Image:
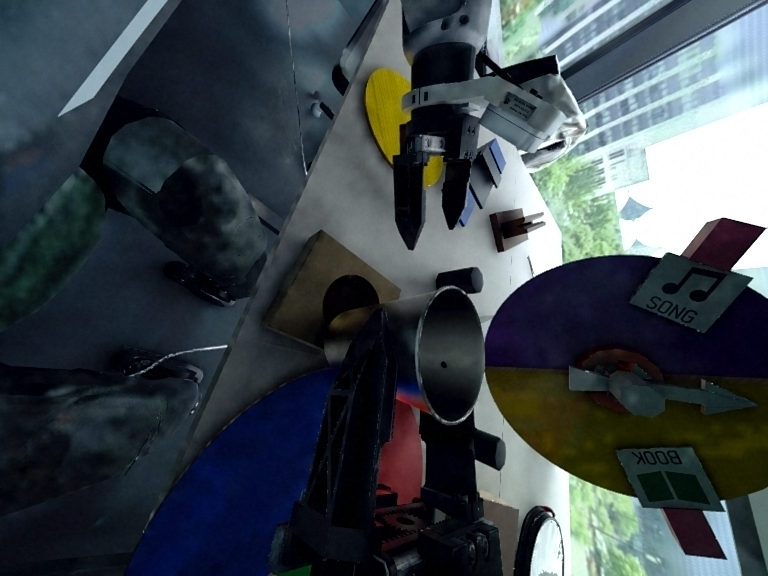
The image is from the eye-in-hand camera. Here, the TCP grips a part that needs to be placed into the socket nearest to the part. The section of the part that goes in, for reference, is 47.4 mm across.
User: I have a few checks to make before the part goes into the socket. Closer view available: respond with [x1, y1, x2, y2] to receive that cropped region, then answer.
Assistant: [290, 210, 520, 440]
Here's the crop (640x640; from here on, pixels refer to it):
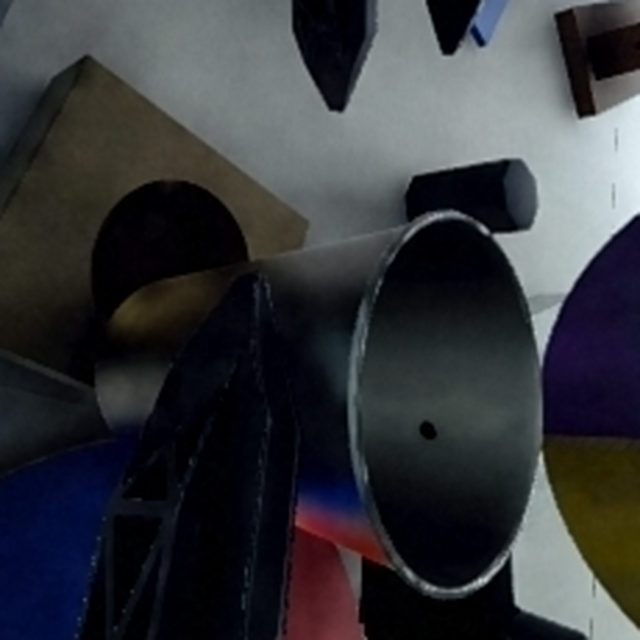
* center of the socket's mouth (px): (178, 272)
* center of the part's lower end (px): (170, 366)
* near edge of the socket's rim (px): (90, 265)
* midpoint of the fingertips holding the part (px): (338, 336)
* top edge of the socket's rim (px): (183, 180)
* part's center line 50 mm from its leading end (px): (318, 379)
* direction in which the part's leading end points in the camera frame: [-0.70, 0.11, 0.71]
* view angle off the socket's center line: 33 degrees
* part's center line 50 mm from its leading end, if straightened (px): (308, 384)
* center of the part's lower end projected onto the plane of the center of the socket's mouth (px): (164, 365)
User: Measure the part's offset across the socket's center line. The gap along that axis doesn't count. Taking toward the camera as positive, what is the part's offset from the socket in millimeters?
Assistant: 3 mm
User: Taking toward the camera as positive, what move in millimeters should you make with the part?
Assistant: -3 mm
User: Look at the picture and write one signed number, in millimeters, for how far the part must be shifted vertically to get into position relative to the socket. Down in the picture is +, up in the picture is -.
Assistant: -24 mm
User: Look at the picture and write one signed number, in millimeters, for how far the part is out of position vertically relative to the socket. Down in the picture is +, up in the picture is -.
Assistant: +24 mm
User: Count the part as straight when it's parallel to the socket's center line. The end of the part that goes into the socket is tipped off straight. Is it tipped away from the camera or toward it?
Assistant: toward
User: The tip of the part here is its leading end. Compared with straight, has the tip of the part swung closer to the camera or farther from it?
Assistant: closer
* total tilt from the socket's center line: 4 degrees
